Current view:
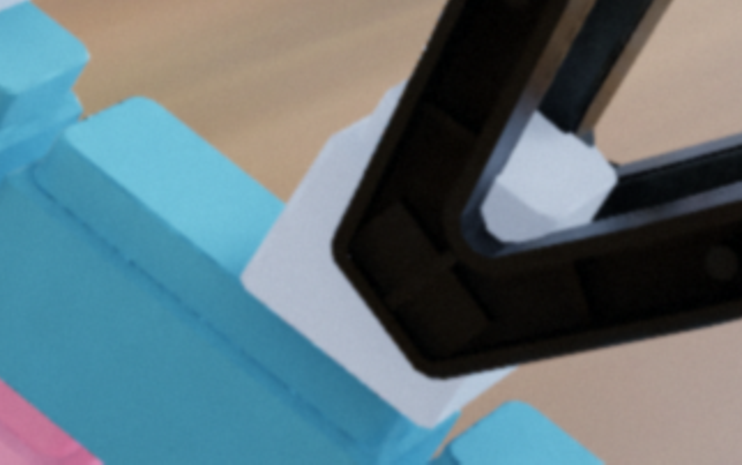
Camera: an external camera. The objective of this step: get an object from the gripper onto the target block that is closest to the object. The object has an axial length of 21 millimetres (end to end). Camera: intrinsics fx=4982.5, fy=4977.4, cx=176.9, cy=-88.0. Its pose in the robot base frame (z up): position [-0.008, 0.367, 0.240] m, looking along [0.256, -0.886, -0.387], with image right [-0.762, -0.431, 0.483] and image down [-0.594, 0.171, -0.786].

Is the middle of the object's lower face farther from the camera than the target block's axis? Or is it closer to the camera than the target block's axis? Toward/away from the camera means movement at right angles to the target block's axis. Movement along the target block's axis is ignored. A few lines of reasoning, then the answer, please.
Bottom at [377, 326], target block at [267, 244]
Gap along the axis ≈ 1.8 mm
Pushed straight on, it lands at [367, 342]
Its miss has a component of 26.5 px closer to the camera
Scale that way ≈ 5.19 px/mm
Offset = 26.5 / 5.19 = 5.1 mm
Final answer: Closer
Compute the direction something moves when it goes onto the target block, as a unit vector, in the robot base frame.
[0.00, 0.00, -1.00]
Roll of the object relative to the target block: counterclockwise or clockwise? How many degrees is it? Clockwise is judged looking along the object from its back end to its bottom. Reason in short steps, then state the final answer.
Across its bottom, its midline runs from [284, 252] to [472, 400]
Matched to the target block, that would run from [284, 251] to [472, 401]
So it's rolled about 1° counterclockwise
Final answer: Counterclockwise, 1 deg
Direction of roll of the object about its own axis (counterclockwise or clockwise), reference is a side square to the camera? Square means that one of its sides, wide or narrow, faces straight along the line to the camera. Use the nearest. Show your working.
Across its bottom, its midline runs from [284, 252] to [472, 400]
Square to the camera, that would run from [276, 258] to [479, 393]
So it's rolled about 11° clockwise
Final answer: Clockwise
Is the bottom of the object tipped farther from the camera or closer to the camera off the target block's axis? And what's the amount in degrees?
Farther, 1 deg
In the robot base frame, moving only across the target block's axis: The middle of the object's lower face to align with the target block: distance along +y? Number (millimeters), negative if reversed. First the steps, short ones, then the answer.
Move right ≈ -11.3 mm, along [-0.98, -0.21, 0.00]
Move farther from the camera ≈ 5.1 mm, along [0.21, -0.98, 0.00]
y: -11.3 × -0.21 + 5.1 × -0.98 = -2.6 mm
Final answer: -2.6
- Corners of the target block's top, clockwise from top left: [50, 131], [142, 88], [481, 356], [400, 410]
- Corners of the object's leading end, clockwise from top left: [234, 282], [332, 223], [517, 368], [425, 434]
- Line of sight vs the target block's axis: 65 deg
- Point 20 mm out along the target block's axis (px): [386, 60]
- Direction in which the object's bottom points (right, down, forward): [-0.48, 0.78, 0.40]
